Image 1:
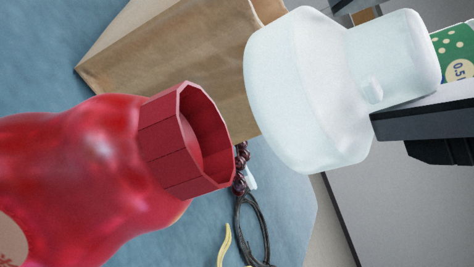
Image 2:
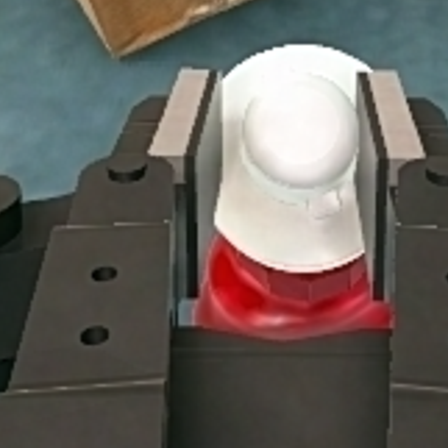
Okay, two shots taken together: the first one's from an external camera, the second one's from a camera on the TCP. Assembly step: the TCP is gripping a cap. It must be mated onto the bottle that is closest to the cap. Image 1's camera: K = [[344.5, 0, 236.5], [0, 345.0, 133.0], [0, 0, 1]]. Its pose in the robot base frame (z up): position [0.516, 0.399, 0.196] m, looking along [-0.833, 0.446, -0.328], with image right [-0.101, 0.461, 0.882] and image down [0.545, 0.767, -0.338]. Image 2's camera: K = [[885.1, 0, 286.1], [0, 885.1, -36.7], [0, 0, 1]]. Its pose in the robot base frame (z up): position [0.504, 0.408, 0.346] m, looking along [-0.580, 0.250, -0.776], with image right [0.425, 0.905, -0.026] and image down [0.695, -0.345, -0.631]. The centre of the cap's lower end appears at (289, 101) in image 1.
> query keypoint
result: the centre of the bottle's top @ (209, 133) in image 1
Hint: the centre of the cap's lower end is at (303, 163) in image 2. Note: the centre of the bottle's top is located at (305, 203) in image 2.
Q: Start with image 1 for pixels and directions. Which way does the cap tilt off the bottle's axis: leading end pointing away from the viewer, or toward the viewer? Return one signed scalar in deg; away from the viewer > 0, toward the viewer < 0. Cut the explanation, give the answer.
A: 16
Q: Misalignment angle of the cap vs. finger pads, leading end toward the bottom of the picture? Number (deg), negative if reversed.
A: 1
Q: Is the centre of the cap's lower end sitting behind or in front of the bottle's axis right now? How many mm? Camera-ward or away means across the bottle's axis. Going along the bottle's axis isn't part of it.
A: 4.0 mm in front
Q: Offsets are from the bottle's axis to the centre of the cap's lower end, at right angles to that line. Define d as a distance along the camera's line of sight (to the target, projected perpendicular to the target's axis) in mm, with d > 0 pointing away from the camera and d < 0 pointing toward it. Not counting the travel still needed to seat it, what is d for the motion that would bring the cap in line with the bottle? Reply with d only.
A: 4.0
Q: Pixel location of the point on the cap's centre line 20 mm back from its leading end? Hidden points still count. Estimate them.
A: (359, 73)
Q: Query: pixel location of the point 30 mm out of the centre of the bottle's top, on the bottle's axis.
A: (298, 98)
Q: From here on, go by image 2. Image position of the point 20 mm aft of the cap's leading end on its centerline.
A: (301, 144)
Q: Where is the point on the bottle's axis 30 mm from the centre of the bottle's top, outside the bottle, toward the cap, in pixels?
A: (303, 141)
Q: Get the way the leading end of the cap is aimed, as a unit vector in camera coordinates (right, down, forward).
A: [0.03, 0.39, 0.92]
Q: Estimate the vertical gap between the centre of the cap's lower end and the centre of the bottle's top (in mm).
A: 28.0
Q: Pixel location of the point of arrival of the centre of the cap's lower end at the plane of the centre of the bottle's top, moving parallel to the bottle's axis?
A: (304, 219)
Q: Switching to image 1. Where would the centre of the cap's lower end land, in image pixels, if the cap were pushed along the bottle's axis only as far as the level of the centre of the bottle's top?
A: (204, 134)
